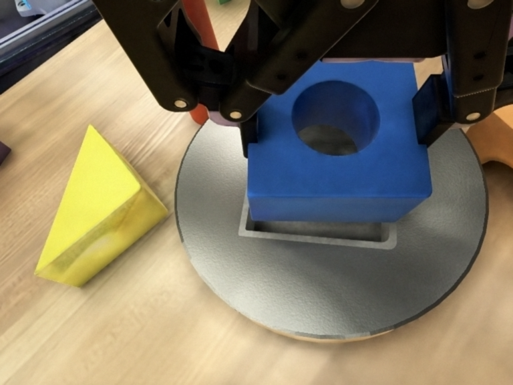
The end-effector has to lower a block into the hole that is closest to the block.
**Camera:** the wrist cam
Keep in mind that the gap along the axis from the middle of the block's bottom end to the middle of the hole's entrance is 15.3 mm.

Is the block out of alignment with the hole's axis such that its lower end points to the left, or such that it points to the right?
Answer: left
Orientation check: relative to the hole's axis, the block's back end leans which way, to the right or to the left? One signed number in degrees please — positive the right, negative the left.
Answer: 7
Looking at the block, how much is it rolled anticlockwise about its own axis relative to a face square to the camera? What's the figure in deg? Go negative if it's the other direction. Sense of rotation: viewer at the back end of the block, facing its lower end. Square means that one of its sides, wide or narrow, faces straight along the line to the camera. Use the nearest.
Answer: 20
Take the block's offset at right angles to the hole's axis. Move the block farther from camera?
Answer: No
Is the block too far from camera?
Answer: Yes
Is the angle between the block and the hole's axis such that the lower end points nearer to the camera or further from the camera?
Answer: further
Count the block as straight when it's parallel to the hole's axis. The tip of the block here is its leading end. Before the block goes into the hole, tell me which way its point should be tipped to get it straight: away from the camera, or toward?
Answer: Toward
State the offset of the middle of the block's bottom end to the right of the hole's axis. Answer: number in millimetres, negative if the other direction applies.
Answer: 1
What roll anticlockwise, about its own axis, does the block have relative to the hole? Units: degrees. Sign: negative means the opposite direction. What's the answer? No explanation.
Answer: 7
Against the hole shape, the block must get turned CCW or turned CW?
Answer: CW
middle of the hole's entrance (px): (318, 174)
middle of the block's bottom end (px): (322, 154)
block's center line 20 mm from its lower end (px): (328, 136)
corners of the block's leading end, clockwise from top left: (254, 96), (384, 95), (401, 223), (251, 221)
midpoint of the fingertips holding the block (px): (324, 148)
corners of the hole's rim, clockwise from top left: (263, 121), (386, 123), (390, 243), (244, 230)
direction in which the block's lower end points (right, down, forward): [0.04, 0.33, 0.94]
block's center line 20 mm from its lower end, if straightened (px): (323, 131)
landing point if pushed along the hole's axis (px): (321, 169)
